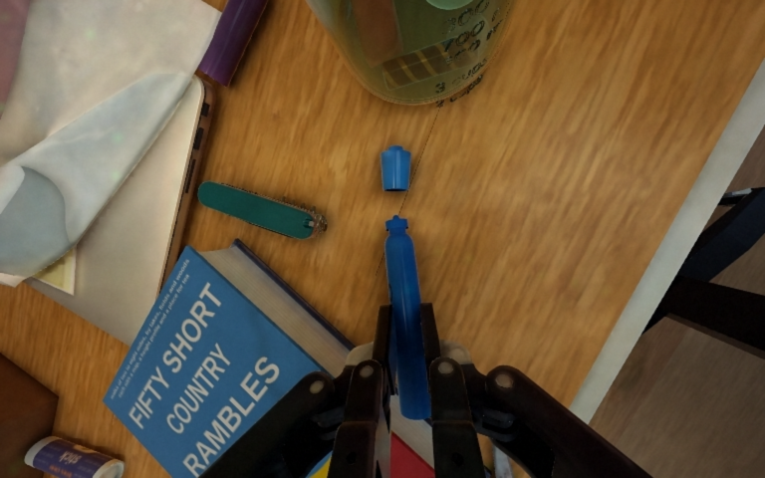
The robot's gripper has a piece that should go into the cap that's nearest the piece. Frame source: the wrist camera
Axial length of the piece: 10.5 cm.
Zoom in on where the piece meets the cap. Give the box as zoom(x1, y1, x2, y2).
zoom(330, 170, 490, 330)
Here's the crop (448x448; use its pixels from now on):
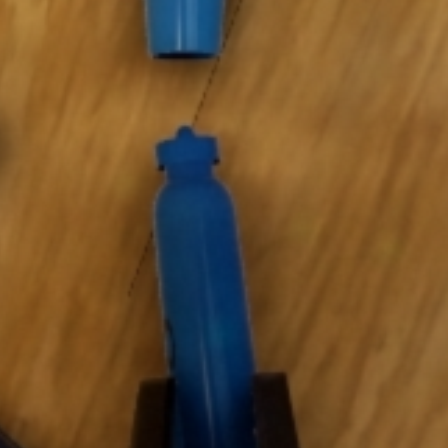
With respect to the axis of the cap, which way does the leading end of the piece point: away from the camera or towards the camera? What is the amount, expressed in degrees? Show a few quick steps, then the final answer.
If it were straight, the piece would be seen about 89° from end-on
It's seen about 78° from end-on
Its rear end leans 89 - 78 = 11° towards the camera, so its leading end points away from the camera
Answer: away, 11°
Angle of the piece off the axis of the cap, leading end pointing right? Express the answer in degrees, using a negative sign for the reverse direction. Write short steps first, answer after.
Leading end at (184, 125)
50 mm back along its center line: (212, 374)
If it were straight, that would be at (183, 365)
The difference has a component of 27.7 px right
At about 4.91 px/mm, that's 27.7 / 4.91 = 5.6 mm
Its rear end leans asin(5.6 / 50) = 6° that way, so its leading end points left
Answer: -6
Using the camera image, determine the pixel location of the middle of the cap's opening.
(184, 56)
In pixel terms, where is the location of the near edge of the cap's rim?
(184, 52)
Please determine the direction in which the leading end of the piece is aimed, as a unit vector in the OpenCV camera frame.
[-0.11, -0.99, 0.11]
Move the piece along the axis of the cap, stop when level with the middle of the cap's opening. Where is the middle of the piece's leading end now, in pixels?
(184, 51)
